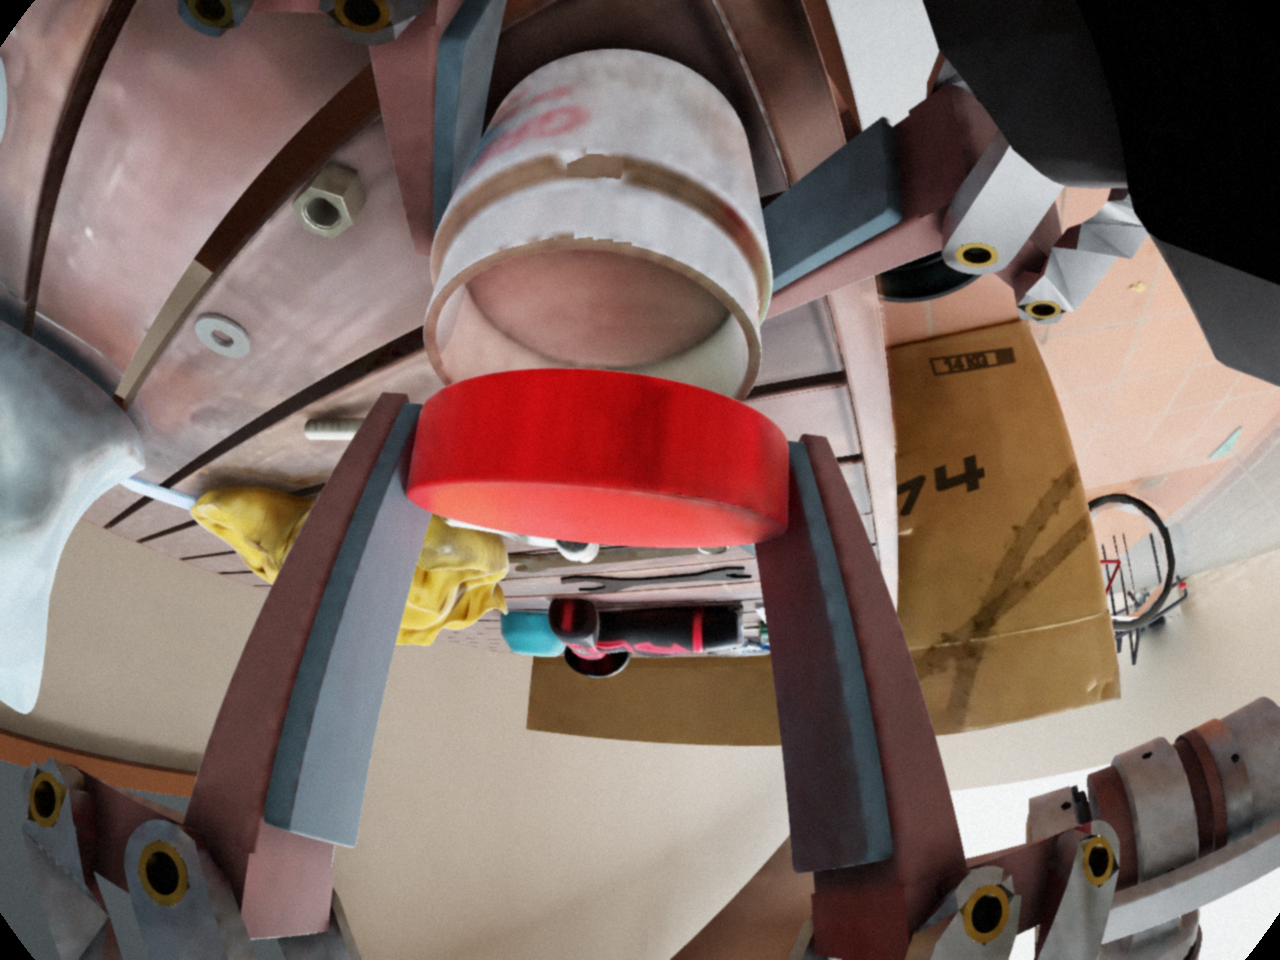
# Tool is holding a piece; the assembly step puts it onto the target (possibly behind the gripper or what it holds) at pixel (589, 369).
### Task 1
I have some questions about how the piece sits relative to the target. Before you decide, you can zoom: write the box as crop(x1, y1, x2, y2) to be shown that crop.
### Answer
crop(300, 30, 910, 640)
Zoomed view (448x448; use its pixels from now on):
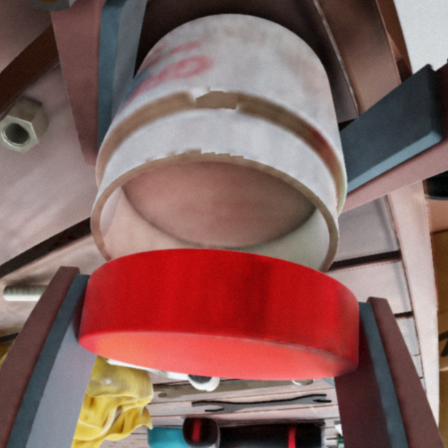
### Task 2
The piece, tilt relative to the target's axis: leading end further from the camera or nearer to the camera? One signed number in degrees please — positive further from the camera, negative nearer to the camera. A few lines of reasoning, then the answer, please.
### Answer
If it were straight, the piece would be seen about 62° from end-on
It's seen about 73° from end-on
Its rear end leans 73 - 62 = 11° further from the camera, so its leading end points nearer to the camera
Final answer: -11
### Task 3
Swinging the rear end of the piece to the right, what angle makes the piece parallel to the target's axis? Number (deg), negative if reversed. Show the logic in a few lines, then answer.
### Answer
Leading end at (222, 304)
10 mm back along its center line: (218, 351)
If it were straight, that would be at (219, 349)
The difference has a component of 0.5 px to the left
At about 4.97 px/mm, that's 0.5 / 4.97 = 0.1 mm
Its rear end leans asin(0.1 / 10) = 1° that way, so its leading end points to the right
Final answer: 1
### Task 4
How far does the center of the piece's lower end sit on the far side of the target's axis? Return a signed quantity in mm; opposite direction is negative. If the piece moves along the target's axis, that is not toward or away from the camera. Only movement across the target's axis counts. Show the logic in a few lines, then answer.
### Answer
Leading end at (222, 304), target at (212, 249)
Gap along the axis ≈ 8.6 mm
Pushed straight on, it lands at (225, 269)
Its miss has a component of 19.3 px further from the camera
Scale that way ≈ 2.63 px/mm
Offset = 19.3 / 2.63 = 7.3 mm
Final answer: 7.3
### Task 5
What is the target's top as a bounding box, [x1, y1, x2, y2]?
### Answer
[90, 153, 338, 307]
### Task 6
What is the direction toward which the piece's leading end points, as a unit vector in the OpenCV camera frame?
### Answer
[0.07, -0.97, 0.23]
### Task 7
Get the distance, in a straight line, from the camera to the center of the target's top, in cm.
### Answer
8.0 cm
